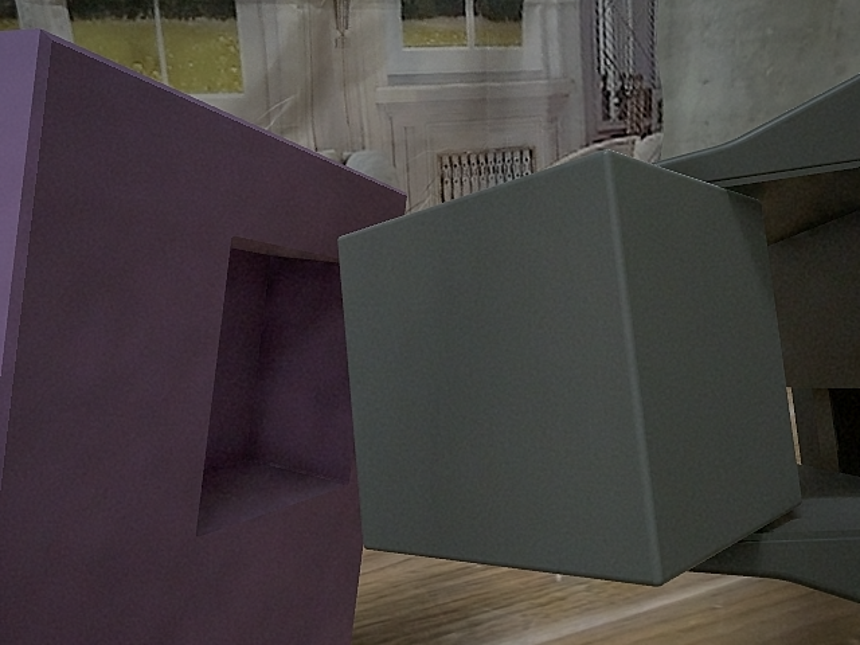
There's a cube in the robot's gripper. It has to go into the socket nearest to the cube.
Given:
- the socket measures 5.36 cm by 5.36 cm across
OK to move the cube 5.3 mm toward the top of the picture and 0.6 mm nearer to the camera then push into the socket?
No. That move goes the wrong way. Tilt the cube's back end 11 degrees toward the bottom of the picture and 22 degrees further from the camera, pivoting on its leading end. Move the cube 5.3 mm toward the bottom of the picture and 0.6 mm nearer to the camera. Then push it straight in.
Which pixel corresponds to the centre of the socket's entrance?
(300, 380)
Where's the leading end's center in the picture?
(452, 381)
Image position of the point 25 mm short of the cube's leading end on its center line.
(562, 370)
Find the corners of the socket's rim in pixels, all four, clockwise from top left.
(231, 235), (376, 266), (349, 485), (195, 538)
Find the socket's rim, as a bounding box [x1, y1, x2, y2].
[195, 235, 376, 538]
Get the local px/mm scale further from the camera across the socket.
2.6
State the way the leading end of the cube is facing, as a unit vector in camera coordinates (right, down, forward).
[-0.72, 0.13, 0.68]
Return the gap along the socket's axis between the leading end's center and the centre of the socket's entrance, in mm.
33.4 mm
